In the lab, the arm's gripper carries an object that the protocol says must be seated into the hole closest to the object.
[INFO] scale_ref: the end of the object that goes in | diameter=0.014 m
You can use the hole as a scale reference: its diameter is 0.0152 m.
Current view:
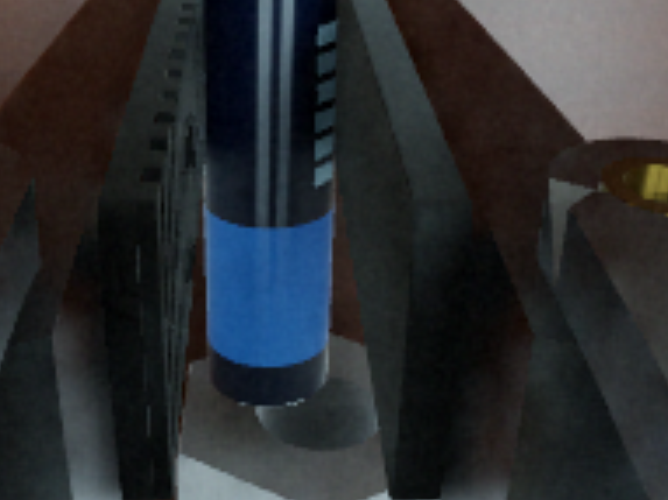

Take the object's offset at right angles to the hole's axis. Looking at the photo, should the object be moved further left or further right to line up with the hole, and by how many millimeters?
Further right, 6.4 mm

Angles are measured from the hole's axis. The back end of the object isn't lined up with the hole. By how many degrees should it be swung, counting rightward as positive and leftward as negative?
+2.2°

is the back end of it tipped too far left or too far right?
left
